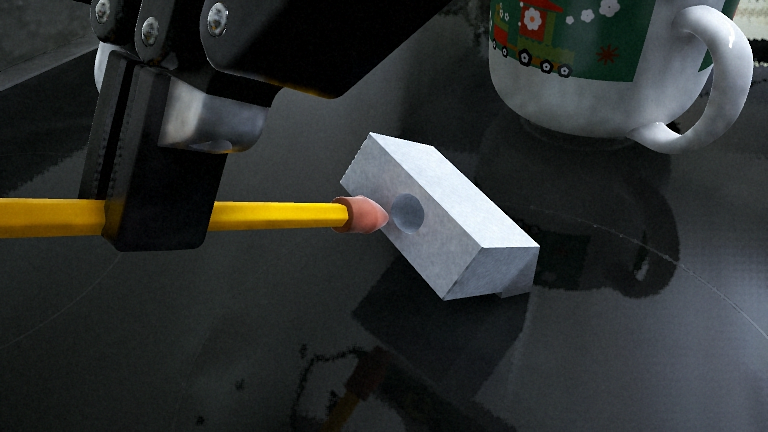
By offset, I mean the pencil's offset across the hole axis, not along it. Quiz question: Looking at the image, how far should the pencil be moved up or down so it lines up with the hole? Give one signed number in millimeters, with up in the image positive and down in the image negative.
+1 mm

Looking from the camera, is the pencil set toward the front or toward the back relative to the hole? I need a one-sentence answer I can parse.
It is set toward the back.

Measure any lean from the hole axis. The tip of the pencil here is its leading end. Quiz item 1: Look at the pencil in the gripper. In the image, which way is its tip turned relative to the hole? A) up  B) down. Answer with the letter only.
A

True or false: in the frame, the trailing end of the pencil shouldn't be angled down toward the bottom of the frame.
True

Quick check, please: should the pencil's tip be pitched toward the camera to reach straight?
Yes

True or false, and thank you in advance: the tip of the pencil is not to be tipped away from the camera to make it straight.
True
